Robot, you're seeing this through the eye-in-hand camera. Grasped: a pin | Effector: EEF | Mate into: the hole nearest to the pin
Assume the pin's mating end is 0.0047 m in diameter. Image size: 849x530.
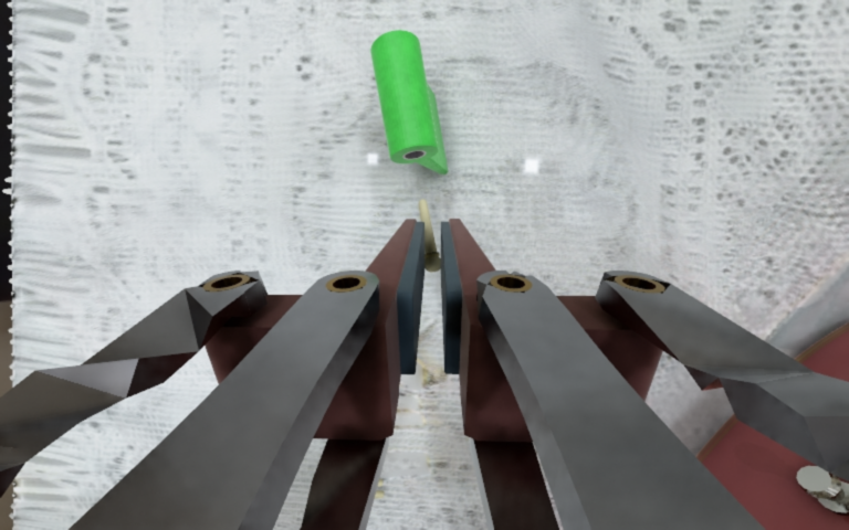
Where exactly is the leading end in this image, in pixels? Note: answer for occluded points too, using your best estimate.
[422, 200]
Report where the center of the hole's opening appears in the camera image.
[414, 155]
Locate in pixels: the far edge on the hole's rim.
[415, 158]
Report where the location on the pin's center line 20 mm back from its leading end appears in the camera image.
[430, 247]
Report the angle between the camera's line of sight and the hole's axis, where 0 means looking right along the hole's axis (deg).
72
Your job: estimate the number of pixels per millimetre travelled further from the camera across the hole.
0.8
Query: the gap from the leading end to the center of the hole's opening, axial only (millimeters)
19.1
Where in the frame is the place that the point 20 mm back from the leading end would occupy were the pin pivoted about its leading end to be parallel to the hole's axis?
[430, 248]
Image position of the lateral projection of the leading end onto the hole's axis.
[422, 201]
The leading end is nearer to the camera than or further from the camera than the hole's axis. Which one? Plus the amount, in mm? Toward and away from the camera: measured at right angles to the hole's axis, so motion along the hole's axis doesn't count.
1.8 mm nearer
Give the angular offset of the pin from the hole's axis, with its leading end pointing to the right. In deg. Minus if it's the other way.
1
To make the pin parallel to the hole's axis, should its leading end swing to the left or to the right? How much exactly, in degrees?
1° left
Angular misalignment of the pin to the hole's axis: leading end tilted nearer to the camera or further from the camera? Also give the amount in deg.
13° further
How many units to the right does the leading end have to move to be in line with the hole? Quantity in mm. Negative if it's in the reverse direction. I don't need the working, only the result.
0.1
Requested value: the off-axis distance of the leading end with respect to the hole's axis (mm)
1.8
